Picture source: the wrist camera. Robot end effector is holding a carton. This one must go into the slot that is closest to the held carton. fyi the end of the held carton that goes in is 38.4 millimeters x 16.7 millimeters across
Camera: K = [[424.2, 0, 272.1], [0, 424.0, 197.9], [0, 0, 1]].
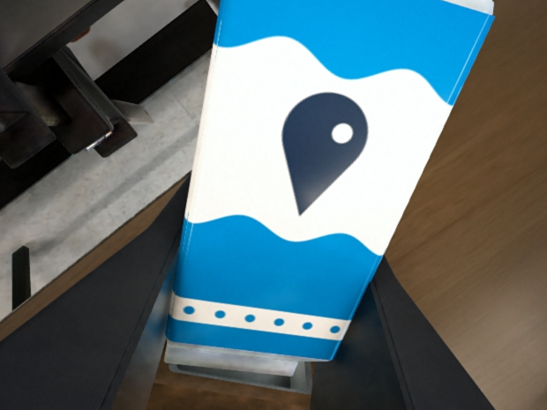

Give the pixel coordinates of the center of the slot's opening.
[244, 356]
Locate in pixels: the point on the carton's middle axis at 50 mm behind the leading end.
[270, 227]
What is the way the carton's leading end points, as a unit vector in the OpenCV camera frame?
[-0.24, 0.85, 0.47]
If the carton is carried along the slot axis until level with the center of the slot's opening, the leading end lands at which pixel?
[228, 371]
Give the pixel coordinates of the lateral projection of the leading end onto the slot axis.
[245, 352]
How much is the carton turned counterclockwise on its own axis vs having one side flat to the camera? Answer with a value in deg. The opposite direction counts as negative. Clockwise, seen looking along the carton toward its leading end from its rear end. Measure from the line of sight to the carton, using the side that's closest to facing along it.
13
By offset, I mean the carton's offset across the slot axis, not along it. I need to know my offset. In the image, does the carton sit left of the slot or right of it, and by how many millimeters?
Left of it, 3.1 mm
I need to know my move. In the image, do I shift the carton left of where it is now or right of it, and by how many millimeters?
Right of it, 3.1 mm
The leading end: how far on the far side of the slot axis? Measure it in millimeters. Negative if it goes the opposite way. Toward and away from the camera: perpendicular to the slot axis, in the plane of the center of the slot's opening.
-7.2
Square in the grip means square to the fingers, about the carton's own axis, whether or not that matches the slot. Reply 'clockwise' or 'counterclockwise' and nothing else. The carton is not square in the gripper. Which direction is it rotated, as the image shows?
counterclockwise
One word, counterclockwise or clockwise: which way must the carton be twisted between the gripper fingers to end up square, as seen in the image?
clockwise
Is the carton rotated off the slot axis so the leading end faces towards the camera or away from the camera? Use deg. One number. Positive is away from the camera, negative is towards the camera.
-1
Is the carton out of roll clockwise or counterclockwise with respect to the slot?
counterclockwise
